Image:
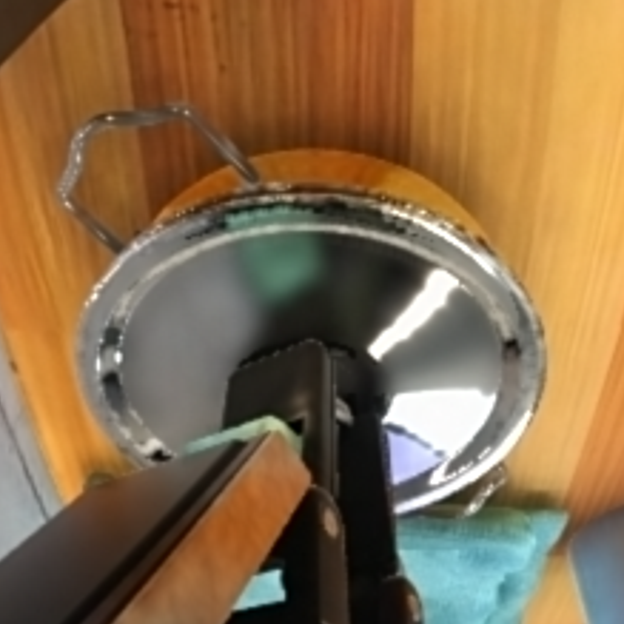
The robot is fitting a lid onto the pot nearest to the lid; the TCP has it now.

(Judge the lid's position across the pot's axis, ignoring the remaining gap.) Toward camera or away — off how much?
2.6 mm toward the camera.
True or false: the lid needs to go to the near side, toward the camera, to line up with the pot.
False
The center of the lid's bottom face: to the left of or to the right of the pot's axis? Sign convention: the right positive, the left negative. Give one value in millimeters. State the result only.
-0.4
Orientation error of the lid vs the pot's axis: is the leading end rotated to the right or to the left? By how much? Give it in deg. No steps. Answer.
1.2° left
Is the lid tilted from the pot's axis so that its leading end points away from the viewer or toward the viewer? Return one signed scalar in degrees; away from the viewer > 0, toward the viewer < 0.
0.0
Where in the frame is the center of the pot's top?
[311, 379]
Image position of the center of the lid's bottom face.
[309, 383]
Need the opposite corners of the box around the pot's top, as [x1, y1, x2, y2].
[86, 190, 542, 509]
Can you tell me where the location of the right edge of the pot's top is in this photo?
[537, 389]
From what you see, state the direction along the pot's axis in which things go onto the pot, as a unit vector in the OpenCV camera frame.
[0.11, -0.55, 0.83]
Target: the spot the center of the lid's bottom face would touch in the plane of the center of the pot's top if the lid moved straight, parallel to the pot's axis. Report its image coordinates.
[310, 371]
